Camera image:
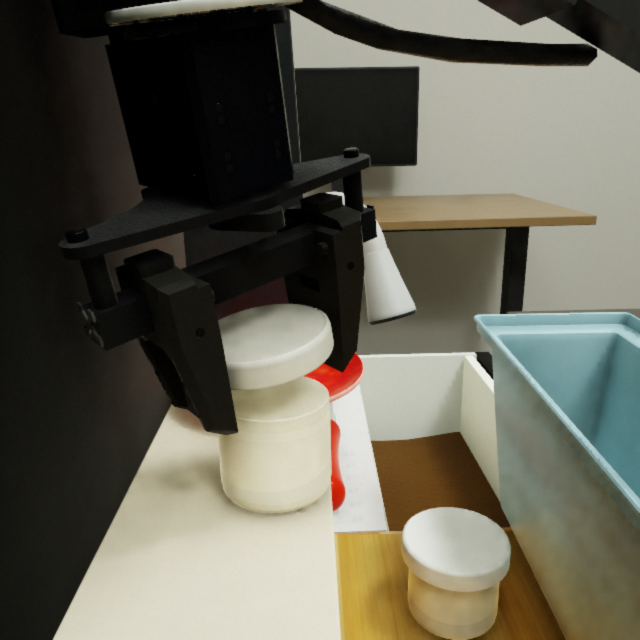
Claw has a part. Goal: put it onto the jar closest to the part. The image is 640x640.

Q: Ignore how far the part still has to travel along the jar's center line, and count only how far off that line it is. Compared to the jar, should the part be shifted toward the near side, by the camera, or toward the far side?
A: Toward the far side, 7.9 mm.

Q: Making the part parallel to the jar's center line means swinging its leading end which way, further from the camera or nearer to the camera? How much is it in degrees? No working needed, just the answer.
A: Nearer, 5.7°

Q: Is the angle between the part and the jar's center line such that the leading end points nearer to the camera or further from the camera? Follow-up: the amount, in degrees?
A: Further, 5.7°

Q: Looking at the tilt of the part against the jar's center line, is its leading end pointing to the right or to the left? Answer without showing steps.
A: Right

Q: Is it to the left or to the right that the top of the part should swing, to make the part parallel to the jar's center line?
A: Right

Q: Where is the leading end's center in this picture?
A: [266, 354]

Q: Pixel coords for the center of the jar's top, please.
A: [273, 394]

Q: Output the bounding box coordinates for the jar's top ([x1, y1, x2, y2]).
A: [215, 373, 328, 420]

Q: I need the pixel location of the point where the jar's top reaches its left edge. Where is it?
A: [215, 398]

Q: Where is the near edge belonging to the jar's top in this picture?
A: [274, 420]

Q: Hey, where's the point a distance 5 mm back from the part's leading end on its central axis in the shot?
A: [263, 340]

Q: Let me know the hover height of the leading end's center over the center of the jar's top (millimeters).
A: 18.1 mm

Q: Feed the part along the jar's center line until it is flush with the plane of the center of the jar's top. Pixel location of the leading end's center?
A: [268, 404]
